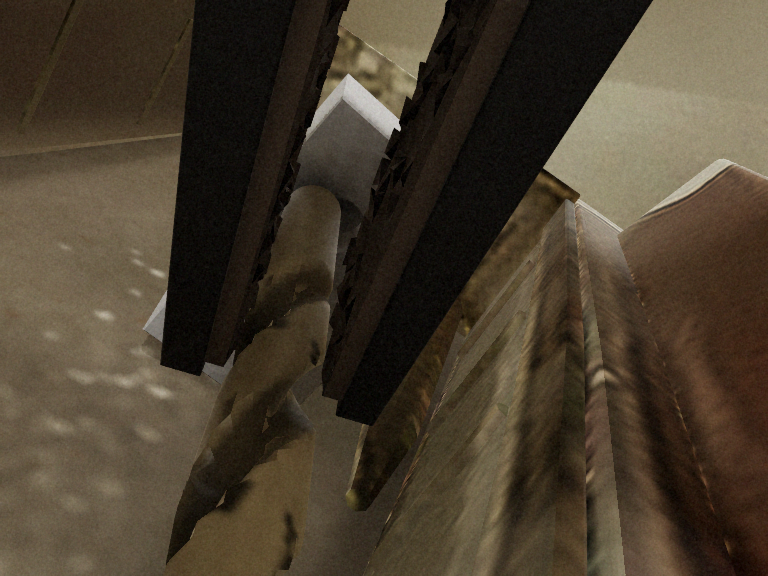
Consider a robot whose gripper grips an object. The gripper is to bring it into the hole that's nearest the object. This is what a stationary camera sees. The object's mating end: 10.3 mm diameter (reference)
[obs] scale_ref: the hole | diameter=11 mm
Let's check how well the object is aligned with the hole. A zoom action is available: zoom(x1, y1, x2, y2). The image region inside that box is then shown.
zoom(240, 100, 440, 300)
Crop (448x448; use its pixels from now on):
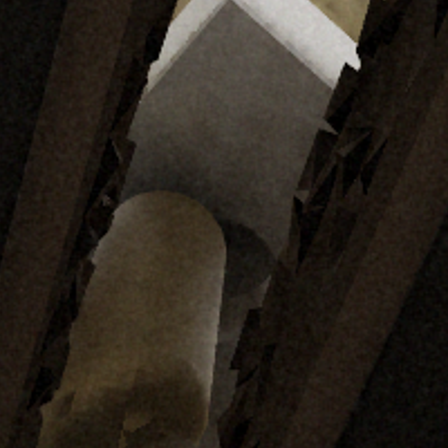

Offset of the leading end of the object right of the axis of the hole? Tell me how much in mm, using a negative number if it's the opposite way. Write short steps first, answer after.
Leading end at [163, 249], hole at [214, 281]
Gap along the axis ≈ 2.5 mm
Pushed straight in, it lands at [165, 240]
Its miss has a component of 55.5 px left
Scale that way ≈ 11.96 px/mm
Offset = 55.5 / 11.96 = 4.6 mm
Answer: -4.6

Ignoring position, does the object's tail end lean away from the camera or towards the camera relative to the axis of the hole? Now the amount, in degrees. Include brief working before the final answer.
Leading end at [163, 249]
30 mm back along its center line: [131, 384]
If it were straight, that would be at [128, 391]
The difference has a component of 7.8 px towards the camera
At about 13.94 px/mm, that's 7.8 / 13.94 = 0.6 mm
Its tail end leans asin(0.6 / 30) = 1° that way, so its leading end points away from the camera
Answer: Towards, 1°

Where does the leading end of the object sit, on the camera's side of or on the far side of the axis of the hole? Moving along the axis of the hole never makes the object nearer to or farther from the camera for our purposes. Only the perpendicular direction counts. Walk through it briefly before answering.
Leading end at [163, 249], hole at [214, 281]
Gap along the axis ≈ 2.5 mm
Pushed straight in, it lands at [165, 240]
Its miss has a component of 30.3 px towards the camera
Scale that way ≈ 11.3 px/mm
Offset = 30.3 / 11.3 = 2.7 mm
Answer: Camera's side
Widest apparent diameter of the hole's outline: 131 px
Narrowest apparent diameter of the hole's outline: 122 px
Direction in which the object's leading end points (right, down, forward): [-0.02, -0.39, 0.92]
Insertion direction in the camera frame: [-0.01, -0.41, 0.91]
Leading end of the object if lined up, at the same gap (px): [213, 290]
